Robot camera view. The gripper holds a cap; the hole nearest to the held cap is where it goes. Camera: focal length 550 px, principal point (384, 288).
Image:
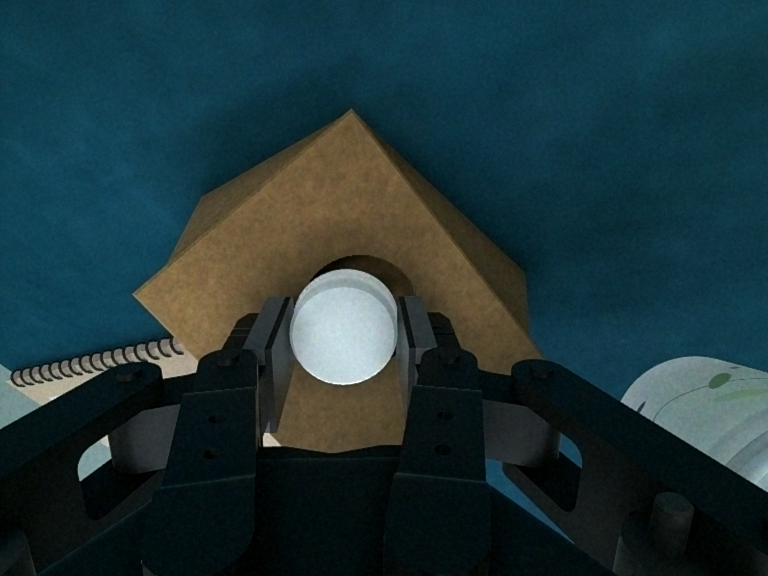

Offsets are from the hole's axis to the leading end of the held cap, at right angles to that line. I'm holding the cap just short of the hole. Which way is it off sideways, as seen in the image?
Left.

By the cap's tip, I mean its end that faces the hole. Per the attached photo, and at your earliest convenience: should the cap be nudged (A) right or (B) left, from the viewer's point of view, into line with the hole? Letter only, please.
A

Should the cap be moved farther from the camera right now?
No

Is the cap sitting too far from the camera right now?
Yes
